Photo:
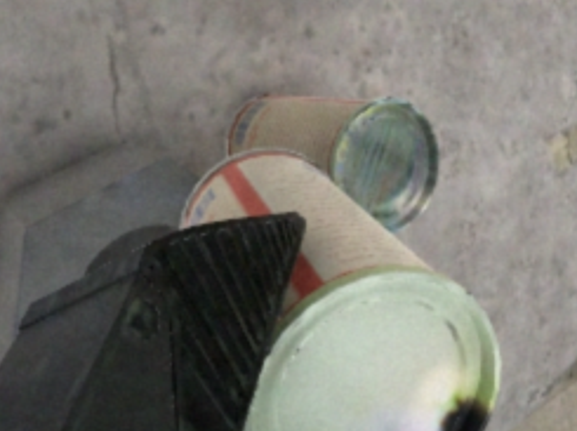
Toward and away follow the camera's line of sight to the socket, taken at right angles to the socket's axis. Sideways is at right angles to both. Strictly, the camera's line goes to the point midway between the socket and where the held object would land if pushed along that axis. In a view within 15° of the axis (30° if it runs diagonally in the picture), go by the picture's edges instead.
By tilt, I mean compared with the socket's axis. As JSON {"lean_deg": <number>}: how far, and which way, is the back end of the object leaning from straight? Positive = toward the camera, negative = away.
{"lean_deg": 7}
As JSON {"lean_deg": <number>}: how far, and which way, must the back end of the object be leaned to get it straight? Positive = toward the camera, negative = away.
{"lean_deg": -7}
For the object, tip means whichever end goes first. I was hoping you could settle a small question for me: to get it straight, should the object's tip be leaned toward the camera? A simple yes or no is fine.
Yes
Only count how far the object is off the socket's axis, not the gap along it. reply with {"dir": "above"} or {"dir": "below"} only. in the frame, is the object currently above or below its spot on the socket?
{"dir": "above"}
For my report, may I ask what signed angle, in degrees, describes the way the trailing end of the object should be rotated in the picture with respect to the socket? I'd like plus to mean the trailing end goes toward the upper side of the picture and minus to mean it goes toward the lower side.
+16°
